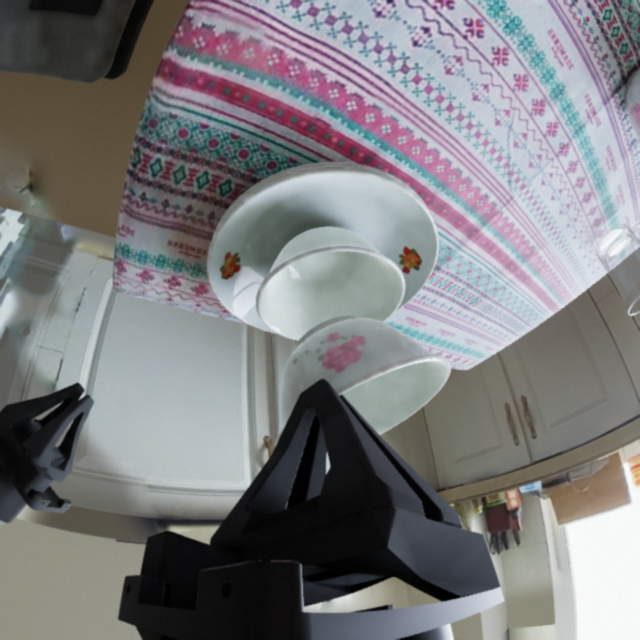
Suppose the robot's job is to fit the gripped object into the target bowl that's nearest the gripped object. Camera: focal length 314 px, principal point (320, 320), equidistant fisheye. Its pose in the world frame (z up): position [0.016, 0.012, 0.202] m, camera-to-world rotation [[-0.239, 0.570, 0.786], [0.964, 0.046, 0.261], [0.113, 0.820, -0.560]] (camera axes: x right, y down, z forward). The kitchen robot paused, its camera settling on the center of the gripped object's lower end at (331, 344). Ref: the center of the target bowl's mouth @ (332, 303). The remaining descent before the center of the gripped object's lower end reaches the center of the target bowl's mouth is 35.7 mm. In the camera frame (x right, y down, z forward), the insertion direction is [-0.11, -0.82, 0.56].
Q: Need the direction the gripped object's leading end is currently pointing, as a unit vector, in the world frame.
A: [0.14, -0.24, -0.96]
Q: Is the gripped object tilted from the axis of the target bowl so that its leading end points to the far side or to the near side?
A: far side
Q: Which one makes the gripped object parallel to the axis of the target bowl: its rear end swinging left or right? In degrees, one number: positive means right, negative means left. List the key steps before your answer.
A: Leading end at (331, 344)
50 mm back along its center line: (365, 412)
If it were straight, that would be at (343, 420)
The difference has a component of 23.9 px right
At about 1.76 px/mm, that's 23.9 / 1.76 = 13.6 mm
Its rear end leans asin(13.6 / 50) = 16° that way, so its leading end points left
Answer: -16
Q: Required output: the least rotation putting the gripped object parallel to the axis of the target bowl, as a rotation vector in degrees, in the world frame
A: [14, 8, 0]
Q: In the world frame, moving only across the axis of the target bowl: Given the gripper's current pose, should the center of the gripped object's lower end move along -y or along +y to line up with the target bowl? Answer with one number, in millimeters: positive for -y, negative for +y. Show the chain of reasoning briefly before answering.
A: Move right ≈ 5.0 mm, along [-0.36, 0.93, 0.00]
Move to the far side ≈ 5.1 mm, along [0.93, 0.36, 0.00]
y: 5.0 × 0.93 + 5.1 × 0.36 = 6.5 mm
Answer: -6.5
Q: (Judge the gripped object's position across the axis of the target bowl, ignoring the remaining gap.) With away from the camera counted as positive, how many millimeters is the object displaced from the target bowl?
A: -5.1 mm
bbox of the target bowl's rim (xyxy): [261, 252, 401, 340]
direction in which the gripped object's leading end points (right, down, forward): [-0.37, -0.72, 0.58]
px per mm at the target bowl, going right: 1.4
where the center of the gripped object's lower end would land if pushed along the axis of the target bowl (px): (324, 300)
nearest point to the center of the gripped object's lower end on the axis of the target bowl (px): (339, 347)
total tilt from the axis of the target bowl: 16 degrees
